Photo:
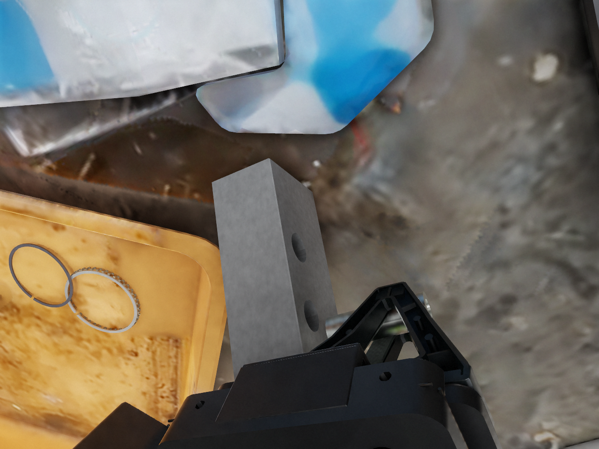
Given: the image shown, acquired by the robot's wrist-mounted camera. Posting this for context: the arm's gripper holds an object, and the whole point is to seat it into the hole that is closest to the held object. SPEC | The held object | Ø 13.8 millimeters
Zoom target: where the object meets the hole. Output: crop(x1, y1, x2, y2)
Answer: crop(260, 270, 400, 410)
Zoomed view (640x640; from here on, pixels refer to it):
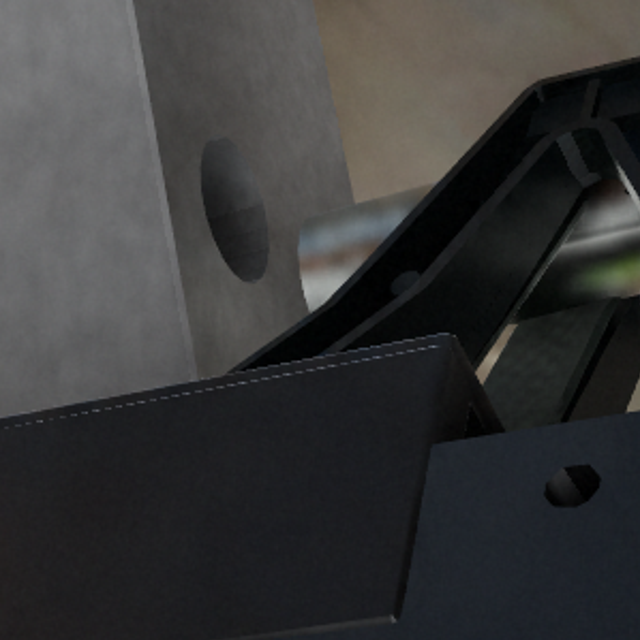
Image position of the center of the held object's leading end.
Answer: (330, 289)
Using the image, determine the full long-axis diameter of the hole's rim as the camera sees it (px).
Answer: 154 px
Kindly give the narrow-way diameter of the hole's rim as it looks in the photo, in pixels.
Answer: 59 px
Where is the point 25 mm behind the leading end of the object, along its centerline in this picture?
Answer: (584, 224)
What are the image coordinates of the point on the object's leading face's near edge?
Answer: (305, 297)
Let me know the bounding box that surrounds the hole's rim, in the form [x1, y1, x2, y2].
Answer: [200, 134, 268, 283]
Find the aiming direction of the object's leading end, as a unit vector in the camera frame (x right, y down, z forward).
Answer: [-0.88, 0.32, 0.34]
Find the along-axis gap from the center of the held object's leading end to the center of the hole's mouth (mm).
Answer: 8.1 mm
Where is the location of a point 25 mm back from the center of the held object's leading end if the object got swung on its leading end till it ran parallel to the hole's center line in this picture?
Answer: (584, 226)
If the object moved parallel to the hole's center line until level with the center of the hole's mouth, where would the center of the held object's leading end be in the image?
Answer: (252, 308)
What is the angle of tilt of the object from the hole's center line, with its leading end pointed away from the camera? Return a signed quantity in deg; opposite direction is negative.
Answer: -1
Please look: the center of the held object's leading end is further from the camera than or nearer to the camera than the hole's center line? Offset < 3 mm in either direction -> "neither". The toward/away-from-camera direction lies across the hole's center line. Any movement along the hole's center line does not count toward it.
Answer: neither
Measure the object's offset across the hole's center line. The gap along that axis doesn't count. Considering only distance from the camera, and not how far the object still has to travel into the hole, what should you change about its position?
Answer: Move it farther from the camera
